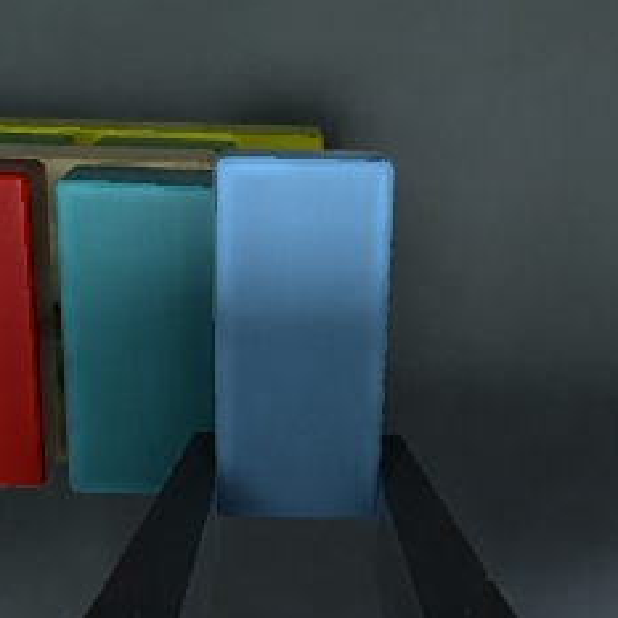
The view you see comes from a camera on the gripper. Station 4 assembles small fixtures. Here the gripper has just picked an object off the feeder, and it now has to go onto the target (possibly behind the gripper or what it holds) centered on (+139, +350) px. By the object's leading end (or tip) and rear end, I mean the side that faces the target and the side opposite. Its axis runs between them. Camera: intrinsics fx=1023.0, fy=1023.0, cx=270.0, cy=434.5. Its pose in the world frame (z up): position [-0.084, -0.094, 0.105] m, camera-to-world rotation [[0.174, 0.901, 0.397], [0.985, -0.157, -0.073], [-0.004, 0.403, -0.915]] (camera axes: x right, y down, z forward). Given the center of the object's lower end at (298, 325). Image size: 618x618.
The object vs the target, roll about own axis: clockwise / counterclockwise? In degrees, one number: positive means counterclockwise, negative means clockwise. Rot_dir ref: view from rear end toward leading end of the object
+1
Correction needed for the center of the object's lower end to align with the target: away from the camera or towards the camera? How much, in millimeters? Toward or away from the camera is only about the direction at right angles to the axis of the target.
10 mm away
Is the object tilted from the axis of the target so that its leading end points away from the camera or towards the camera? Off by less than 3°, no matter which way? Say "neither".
Away
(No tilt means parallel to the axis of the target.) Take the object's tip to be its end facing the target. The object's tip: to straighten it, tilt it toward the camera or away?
Toward, by 4°.
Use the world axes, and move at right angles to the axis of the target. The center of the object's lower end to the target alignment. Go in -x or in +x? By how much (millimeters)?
1 mm +x
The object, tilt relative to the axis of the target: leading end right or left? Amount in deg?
1° right
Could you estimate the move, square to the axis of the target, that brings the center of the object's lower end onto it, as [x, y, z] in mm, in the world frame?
[0.6, -27.2, 0.0]
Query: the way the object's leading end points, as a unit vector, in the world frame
[0.07, -0.02, -1.00]
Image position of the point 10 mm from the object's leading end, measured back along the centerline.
(299, 340)
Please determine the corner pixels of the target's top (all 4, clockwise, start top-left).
(50, 178), (220, 184), (216, 500), (67, 495)
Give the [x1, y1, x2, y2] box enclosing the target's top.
[50, 178, 220, 500]
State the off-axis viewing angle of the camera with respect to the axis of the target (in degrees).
20
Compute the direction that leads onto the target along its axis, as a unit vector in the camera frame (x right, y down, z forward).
[0.00, -0.40, 0.91]
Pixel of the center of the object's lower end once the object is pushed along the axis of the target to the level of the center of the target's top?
(297, 320)
